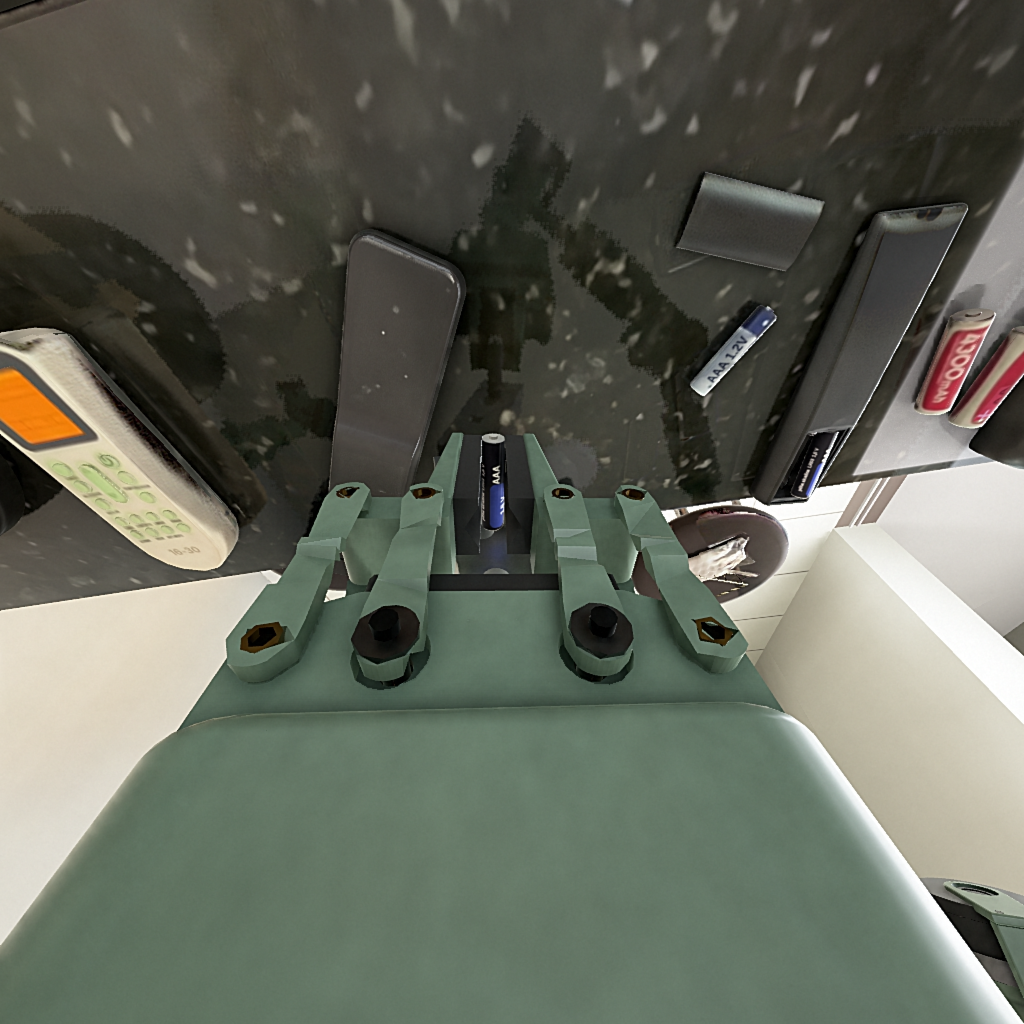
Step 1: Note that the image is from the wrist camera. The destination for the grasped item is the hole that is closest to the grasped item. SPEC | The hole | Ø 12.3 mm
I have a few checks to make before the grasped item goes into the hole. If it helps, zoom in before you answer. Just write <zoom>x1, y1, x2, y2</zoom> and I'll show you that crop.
<zoom>410, 460, 530, 580</zoom>
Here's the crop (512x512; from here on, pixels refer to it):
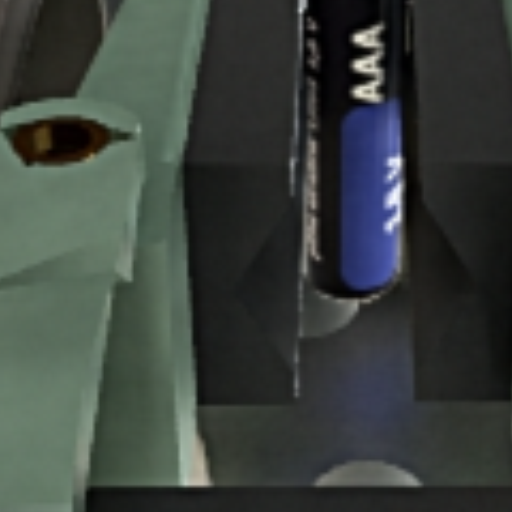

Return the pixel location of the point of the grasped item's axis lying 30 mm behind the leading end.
(354, 32)

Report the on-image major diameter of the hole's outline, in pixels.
112 px

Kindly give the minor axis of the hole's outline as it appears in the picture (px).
78 px

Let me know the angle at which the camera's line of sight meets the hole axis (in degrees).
45.4°

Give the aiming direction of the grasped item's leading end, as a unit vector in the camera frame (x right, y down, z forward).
[-0.04, 0.83, 0.56]

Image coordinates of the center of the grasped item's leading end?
(351, 278)

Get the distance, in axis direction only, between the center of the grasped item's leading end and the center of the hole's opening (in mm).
3.0 mm

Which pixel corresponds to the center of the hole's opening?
(303, 297)

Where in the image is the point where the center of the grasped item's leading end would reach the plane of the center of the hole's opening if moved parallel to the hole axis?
(350, 298)

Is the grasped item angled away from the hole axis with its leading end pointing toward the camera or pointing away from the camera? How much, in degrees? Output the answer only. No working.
Toward, 7.9°

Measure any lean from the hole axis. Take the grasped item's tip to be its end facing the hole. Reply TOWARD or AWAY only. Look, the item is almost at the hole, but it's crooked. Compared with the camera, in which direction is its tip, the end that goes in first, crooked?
TOWARD

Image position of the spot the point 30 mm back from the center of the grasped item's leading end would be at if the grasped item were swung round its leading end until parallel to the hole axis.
(360, 55)

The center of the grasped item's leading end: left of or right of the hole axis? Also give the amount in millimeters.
Right, 5.3 mm

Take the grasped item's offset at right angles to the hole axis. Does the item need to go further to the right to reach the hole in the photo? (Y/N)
N

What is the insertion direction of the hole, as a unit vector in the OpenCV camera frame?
[-0.06, 0.75, 0.66]
